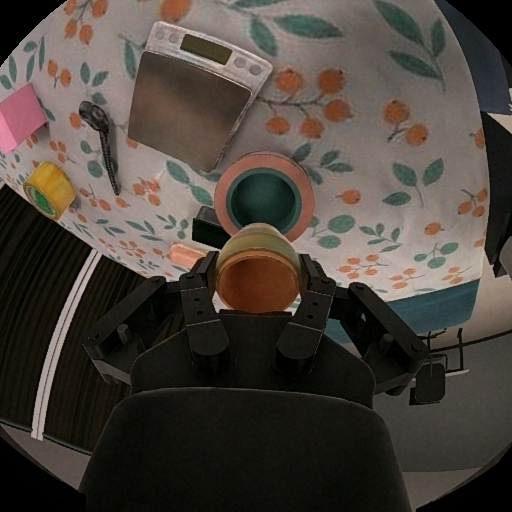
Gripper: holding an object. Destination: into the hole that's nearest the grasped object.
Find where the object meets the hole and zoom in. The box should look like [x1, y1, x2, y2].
[140, 110, 360, 330]
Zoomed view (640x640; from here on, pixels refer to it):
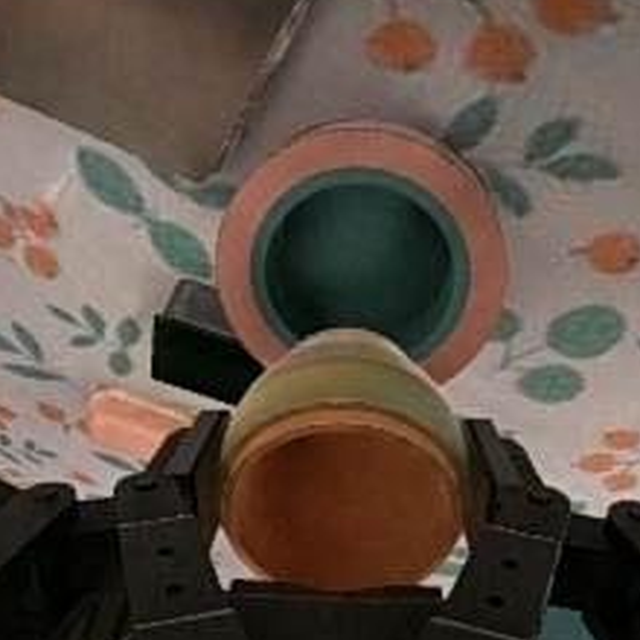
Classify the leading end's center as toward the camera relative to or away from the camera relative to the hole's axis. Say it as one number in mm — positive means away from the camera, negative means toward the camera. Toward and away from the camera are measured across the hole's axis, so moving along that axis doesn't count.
24.2
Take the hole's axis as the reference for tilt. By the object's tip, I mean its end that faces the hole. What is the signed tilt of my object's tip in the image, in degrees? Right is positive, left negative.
-5.3°
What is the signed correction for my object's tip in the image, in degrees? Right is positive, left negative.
5.3°
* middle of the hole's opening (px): (358, 276)
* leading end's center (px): (347, 391)
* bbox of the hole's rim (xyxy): [265, 183, 454, 362]
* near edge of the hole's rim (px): (381, 186)
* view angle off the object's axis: 30.1 degrees
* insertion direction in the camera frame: [0.13, -0.53, 0.84]
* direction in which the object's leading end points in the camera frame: [0.03, -0.54, 0.84]
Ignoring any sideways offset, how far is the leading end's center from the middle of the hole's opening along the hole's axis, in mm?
Unclear from this far: about 23 to 44 mm. A closer look would settle it.
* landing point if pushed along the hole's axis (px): (356, 350)
